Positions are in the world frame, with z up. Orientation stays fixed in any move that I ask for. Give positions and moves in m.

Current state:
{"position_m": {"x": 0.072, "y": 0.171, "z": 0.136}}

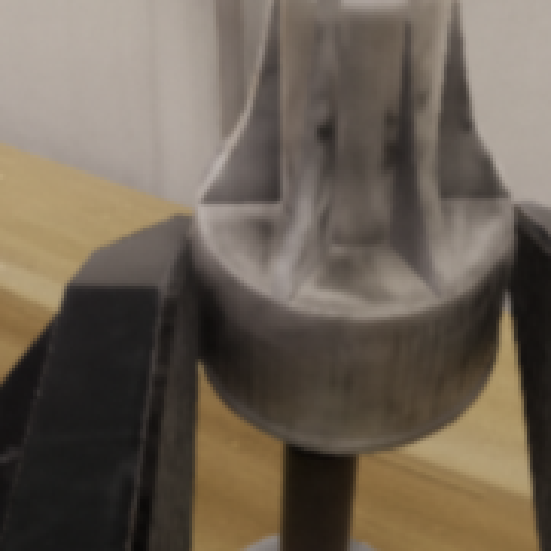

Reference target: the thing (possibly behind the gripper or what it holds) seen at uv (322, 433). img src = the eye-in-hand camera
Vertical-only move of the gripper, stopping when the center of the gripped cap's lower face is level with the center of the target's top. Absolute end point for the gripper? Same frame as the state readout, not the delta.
{"x": 0.072, "y": 0.171, "z": 0.130}
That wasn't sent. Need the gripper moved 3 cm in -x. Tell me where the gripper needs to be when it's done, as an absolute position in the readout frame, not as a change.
{"x": 0.042, "y": 0.171, "z": 0.136}
